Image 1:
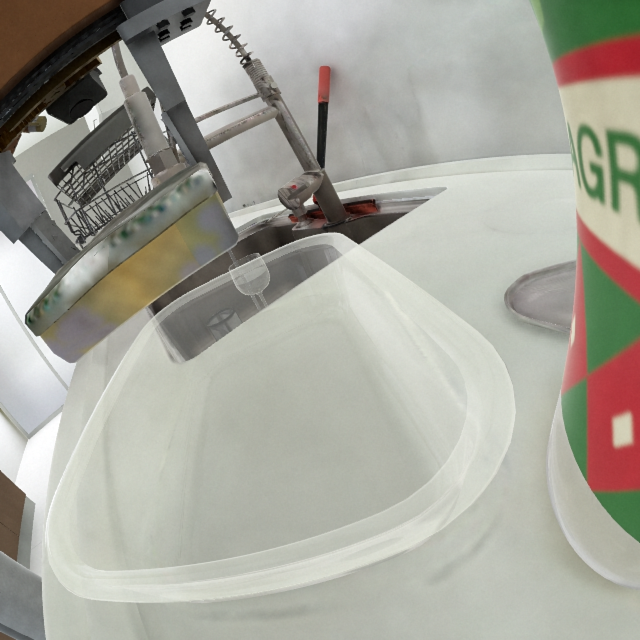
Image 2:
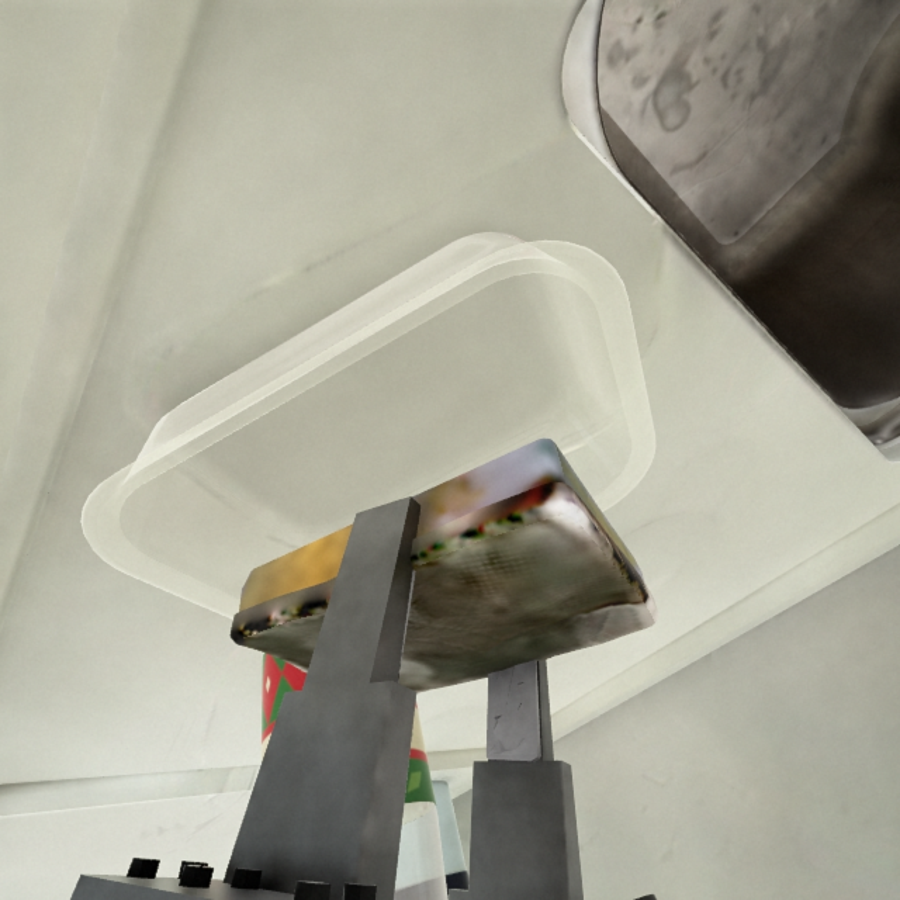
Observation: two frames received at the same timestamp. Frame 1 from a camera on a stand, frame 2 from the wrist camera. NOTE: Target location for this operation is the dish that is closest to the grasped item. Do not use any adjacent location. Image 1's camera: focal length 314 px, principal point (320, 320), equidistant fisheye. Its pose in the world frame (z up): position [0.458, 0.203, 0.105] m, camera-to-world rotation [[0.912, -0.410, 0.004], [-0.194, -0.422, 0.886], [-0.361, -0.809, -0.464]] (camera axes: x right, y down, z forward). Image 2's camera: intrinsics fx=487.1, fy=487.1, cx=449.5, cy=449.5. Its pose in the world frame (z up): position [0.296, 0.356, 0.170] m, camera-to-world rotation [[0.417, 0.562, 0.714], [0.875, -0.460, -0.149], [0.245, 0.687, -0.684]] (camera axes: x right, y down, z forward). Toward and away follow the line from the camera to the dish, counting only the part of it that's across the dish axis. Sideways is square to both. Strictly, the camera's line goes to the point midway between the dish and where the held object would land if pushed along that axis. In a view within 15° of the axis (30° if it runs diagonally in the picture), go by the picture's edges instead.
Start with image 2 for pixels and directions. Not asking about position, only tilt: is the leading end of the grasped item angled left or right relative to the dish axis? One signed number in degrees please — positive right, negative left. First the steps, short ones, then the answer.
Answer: Leading end at (447, 562)
20 mm back along its center line: (451, 630)
If it were straight, that would be at (465, 628)
The difference has a component of 15.0 px left
At about 3.92 px/mm, that's 15.0 / 3.92 = 3.8 mm
Its tail end leans asin(3.8 / 20) = 11° that way, so its leading end points right
=> 11

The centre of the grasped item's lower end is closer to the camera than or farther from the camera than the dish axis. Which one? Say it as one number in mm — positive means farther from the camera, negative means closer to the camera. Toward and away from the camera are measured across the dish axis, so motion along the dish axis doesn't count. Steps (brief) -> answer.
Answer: Image 2: leading end at (447, 562), dish at (406, 503)
Image 1: leading end at (158, 255), dish at (223, 332)
Let g be the gap along the axis, d the offset away from image 2's camera, and s the offset to the right in image 2
s ≈ 7.6 mm
In image 2 it looks 18.9 mm out along the axis: 0.78 g + 0.62 d - 0.02 s = 18.9
In image 1 it looks 38.9 mm out along the axis: 0.93 g - 0.22 d + 0.29 s = 38.9
Solving: g = 36.0 mm, d = -14.6 mm
=> -14.6

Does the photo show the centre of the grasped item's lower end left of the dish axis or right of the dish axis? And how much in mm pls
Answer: Right, 7.6 mm

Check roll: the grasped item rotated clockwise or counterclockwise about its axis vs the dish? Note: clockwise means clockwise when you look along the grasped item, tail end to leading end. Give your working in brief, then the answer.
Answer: Across its leading end, its midline runs from (324, 608) to (600, 504)
Matched to the dish, that would run from (314, 602) to (605, 514)
So it's rolled about 6° counterclockwise
=> Counterclockwise
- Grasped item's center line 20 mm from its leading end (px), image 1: (129, 213)
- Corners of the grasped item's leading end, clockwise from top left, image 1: (122, 261), (220, 193), (243, 244), (68, 371)
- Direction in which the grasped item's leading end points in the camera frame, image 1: [0.39, 0.69, 0.61]
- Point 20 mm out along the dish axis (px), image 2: (418, 549)
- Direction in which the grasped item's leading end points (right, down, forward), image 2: [-0.05, -0.71, 0.70]
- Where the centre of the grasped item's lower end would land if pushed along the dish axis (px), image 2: (421, 471)
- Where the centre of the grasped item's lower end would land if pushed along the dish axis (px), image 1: (202, 330)
